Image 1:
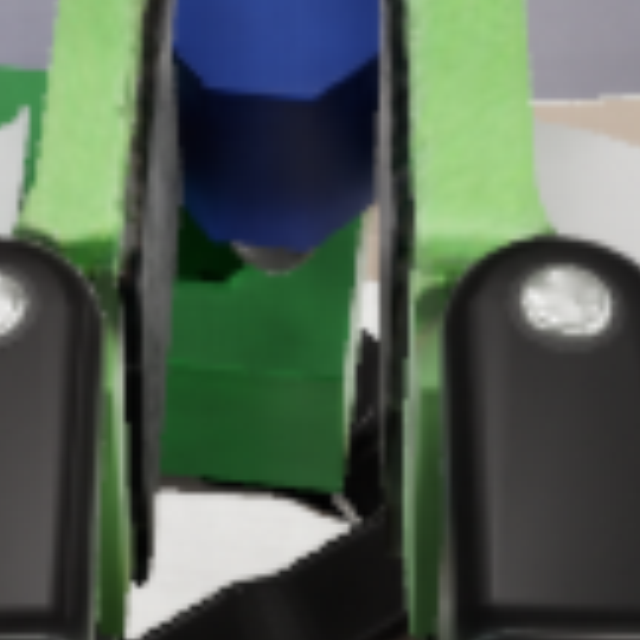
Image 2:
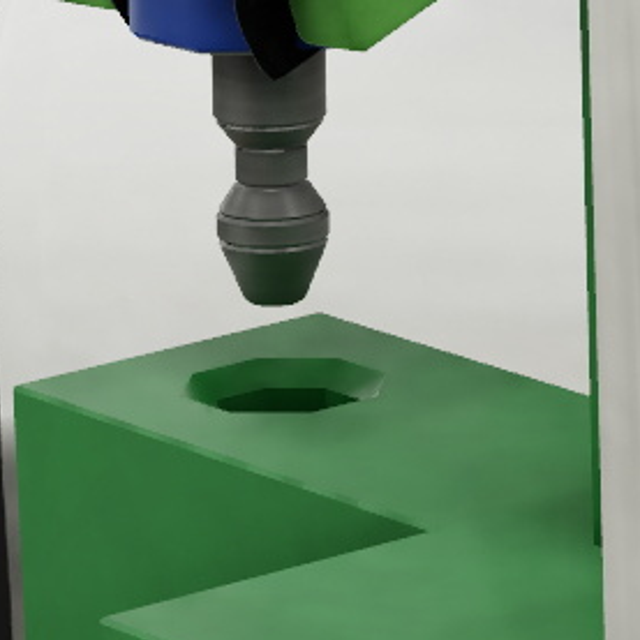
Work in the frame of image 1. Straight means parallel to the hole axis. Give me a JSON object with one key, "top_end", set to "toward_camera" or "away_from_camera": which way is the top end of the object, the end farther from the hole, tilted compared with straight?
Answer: {"top_end": "toward_camera"}
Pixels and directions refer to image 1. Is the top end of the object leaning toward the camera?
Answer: Yes
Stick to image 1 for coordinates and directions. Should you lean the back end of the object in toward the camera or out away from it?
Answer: away
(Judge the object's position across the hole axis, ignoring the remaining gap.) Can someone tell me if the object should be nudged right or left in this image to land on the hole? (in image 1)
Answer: It should be nudged left.
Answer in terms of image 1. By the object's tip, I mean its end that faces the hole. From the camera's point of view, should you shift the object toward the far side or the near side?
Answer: The far side
